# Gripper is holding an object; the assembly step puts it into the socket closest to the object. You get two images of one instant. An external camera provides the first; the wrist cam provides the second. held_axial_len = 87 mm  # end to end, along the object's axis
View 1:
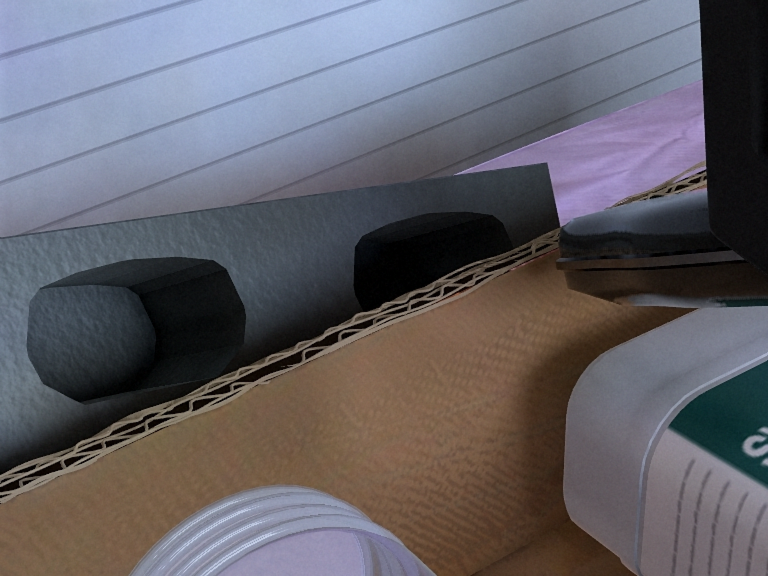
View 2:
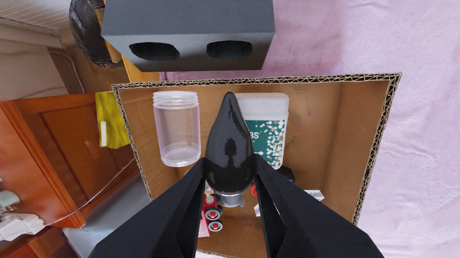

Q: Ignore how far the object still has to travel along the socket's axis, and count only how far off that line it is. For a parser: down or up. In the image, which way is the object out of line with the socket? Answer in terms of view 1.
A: down

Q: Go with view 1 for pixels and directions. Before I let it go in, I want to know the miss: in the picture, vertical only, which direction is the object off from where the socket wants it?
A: Down

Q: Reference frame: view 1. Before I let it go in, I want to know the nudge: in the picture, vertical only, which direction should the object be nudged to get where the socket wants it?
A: Up

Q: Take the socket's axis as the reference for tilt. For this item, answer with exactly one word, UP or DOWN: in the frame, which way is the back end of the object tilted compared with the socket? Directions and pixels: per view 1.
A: DOWN
